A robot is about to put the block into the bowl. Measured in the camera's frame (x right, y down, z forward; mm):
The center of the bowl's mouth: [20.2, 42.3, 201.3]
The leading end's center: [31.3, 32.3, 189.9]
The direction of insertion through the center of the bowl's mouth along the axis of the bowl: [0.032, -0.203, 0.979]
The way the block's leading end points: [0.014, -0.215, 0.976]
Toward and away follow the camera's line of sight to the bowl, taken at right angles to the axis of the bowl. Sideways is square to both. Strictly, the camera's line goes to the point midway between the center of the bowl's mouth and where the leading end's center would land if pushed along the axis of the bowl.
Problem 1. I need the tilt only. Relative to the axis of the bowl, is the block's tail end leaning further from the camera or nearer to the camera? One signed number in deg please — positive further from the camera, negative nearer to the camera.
1
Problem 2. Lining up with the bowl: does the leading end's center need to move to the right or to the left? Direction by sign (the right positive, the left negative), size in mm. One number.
-14.0
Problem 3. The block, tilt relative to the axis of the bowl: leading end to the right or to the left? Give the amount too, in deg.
1° left
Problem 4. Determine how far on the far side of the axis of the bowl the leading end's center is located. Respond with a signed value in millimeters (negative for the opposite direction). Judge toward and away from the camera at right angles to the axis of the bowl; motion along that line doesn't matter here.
-8.9
